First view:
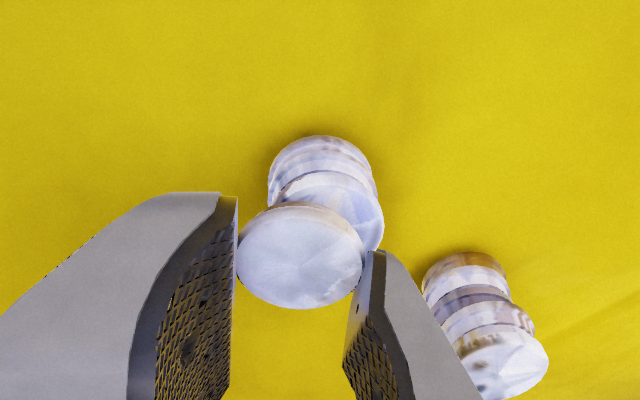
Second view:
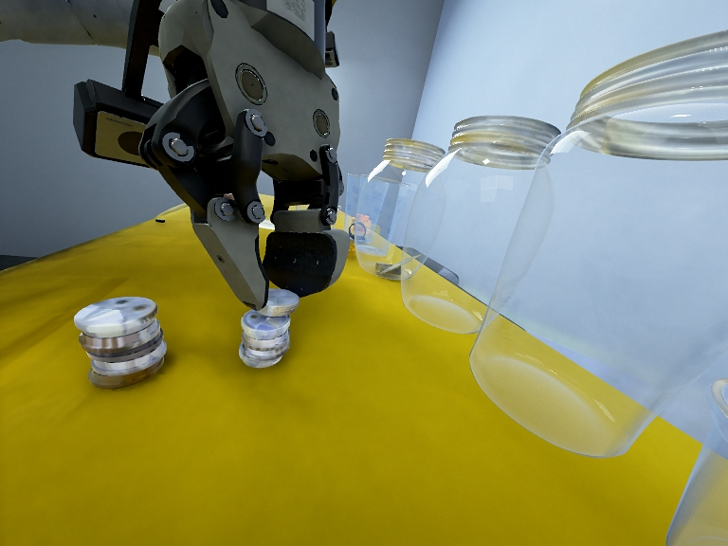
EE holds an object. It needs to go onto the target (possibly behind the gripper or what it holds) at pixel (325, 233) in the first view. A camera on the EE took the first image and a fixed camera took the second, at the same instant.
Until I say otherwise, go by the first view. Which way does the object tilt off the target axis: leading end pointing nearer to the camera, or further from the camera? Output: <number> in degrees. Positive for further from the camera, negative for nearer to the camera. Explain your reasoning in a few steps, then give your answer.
Leading end at [300, 245]
10 mm back along its center line: [297, 281]
If it were straight, that would be at [299, 279]
The difference has a component of 1.4 px further from the camera
At about 3.84 px/mm, that's 1.4 / 3.84 = 0.4 mm
Its tail end leans asin(0.4 / 10) = 2° that way, so its leading end points nearer to the camera
So: -2
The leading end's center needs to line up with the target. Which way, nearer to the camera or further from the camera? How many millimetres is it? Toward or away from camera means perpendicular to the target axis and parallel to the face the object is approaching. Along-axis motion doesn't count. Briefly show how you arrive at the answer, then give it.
The first view: leading end at [300, 245], target at [325, 233]
The second view: leading end at [275, 307], target at [266, 317]
Let g be the gap along the axis, d the offset away from the first view's camera, and s the offset to the right in the first view
s ≈ -5.2 mm
In the first view it looks 2.2 mm out along the axis: 0.63 g + 0.78 d + 0.03 s = 2.2
In the second view it looks 4.3 mm across the axis (right is positive): -0.73 d - 0.68 s = 4.3
Solving: g = 5.0 mm, d = -1.0 mm
So: 1.0 mm further
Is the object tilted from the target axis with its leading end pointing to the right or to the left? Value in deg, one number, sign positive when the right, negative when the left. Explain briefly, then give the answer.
Leading end at [300, 245]
10 mm back along its center line: [297, 281]
If it were straight, that would be at [299, 279]
The difference has a component of 2.4 px to the left
At about 5.31 px/mm, that's 2.4 / 5.31 = 0.5 mm
Its tail end leans asin(0.5 / 10) = 3° that way, so its leading end points to the right
So: 3
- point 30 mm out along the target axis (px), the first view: [331, 349]
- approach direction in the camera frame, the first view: [-0.02, -0.57, 0.82]
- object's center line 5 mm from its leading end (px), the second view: [276, 299]
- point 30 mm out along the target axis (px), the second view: [270, 268]
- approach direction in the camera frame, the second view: [-0.20, 0.92, 0.33]
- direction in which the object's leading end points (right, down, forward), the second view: [-0.18, 0.94, 0.28]
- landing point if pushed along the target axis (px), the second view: [275, 314]
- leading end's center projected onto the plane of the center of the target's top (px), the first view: [300, 230]
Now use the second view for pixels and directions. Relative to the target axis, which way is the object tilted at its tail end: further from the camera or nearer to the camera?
further
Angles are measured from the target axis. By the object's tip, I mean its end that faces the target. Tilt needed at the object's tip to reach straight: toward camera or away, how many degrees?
Away, 3°
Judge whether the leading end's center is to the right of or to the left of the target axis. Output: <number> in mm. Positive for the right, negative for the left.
4.2
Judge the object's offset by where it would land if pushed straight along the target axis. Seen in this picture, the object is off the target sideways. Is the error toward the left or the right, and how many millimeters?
Toward the right, 4.2 mm
